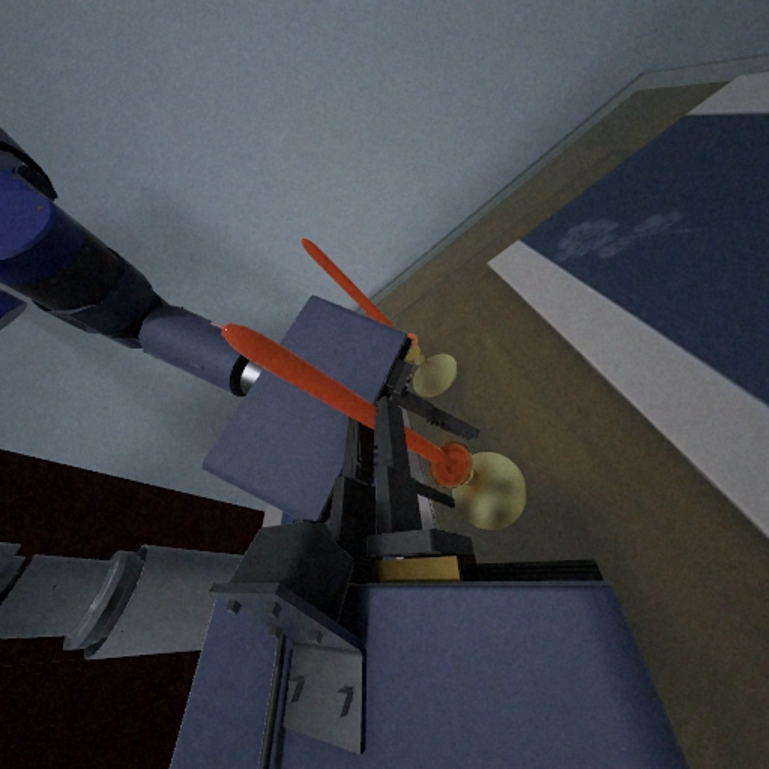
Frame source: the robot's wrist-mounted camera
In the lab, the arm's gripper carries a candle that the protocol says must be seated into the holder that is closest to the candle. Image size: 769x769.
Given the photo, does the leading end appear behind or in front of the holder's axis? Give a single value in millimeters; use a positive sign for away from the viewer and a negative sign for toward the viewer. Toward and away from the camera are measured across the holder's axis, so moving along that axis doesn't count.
8.1
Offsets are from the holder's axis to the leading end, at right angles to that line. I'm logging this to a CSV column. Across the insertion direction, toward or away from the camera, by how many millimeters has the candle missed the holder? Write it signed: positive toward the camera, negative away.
-8.1
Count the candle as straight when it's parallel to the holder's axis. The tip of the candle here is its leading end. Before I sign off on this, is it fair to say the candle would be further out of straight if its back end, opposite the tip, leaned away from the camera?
No
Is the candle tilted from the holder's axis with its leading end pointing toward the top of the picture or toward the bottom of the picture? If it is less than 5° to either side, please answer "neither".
neither
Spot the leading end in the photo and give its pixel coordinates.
(437, 455)
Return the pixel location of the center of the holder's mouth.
(450, 463)
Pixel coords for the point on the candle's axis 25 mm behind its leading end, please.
(422, 446)
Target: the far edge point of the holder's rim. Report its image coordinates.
(435, 454)
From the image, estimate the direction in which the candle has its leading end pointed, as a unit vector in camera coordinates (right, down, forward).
[0.56, 0.44, 0.70]
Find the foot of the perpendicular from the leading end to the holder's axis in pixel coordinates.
(445, 460)
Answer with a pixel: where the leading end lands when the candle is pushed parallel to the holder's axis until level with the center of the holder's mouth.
(441, 458)
